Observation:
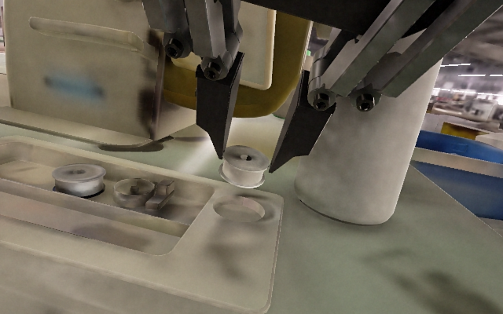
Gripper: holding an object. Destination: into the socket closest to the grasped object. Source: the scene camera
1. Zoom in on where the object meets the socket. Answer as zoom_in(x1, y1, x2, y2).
zoom_in(190, 120, 290, 220)
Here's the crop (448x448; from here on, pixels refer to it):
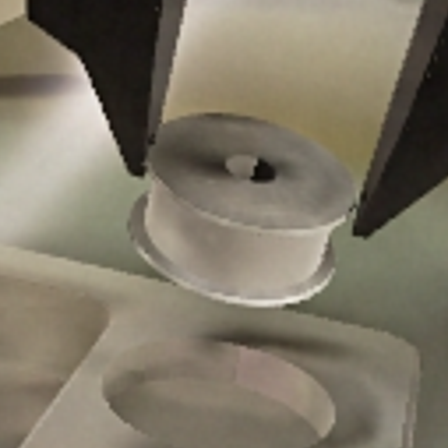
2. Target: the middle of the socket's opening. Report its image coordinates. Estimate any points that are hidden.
(218, 394)
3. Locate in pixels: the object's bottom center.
(232, 241)
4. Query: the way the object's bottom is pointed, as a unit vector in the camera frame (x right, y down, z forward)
[-0.24, 0.84, 0.48]
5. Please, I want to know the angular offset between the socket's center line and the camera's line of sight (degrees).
62
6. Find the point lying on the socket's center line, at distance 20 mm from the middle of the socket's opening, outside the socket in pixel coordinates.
(246, 235)
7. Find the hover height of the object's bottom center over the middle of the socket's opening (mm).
14
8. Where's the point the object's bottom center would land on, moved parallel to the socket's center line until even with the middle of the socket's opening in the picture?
(213, 347)
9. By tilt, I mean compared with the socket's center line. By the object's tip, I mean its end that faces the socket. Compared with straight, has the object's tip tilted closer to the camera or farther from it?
Farther from the camera.
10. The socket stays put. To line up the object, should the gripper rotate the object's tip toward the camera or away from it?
Rotate the tip 12° toward the camera.
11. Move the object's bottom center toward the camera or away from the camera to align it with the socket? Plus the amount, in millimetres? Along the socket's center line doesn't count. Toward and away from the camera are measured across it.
12 mm toward
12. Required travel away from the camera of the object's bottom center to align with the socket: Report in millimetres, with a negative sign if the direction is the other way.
-12
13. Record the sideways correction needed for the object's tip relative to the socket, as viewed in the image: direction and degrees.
Right, 5°
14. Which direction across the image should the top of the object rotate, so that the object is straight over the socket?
Left
